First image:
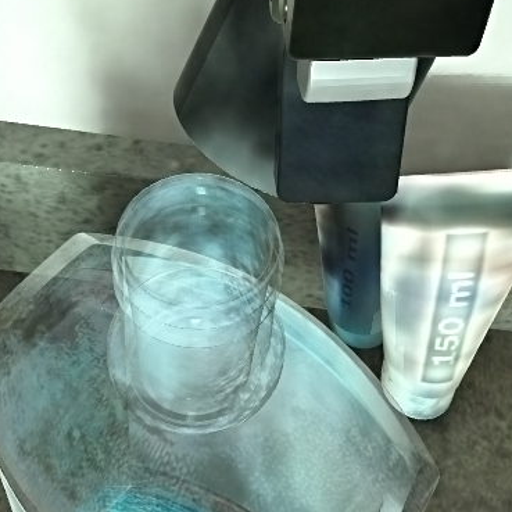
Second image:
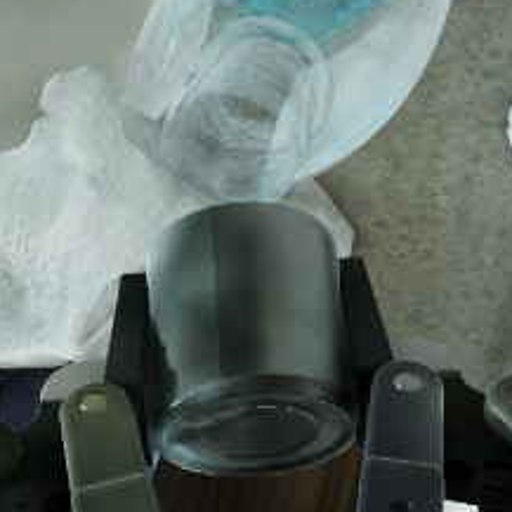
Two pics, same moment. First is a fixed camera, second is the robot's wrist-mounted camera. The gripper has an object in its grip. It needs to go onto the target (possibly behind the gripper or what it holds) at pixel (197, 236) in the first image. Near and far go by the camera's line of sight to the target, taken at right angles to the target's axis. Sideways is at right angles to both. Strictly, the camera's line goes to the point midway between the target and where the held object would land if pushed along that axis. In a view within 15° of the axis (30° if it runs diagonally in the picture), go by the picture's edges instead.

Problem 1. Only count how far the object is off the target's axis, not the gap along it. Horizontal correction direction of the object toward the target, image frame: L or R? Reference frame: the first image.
L

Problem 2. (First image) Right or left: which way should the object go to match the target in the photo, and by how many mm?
Left, 14.3 mm

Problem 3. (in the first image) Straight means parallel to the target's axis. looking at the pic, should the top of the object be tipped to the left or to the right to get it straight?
left

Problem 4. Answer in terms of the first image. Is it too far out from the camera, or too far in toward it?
Too far out from the camera, 8.6 mm.

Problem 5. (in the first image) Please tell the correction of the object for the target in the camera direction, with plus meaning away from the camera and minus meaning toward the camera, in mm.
-8.6 mm

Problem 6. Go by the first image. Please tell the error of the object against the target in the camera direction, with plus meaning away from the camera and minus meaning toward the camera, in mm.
+8.6 mm

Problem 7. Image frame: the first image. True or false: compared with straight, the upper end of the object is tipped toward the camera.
False

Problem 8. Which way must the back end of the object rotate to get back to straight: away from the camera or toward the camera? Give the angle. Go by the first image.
Toward the camera, 16°

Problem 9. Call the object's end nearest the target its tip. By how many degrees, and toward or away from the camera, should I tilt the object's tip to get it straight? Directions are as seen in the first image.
16 degrees, away from the camera.
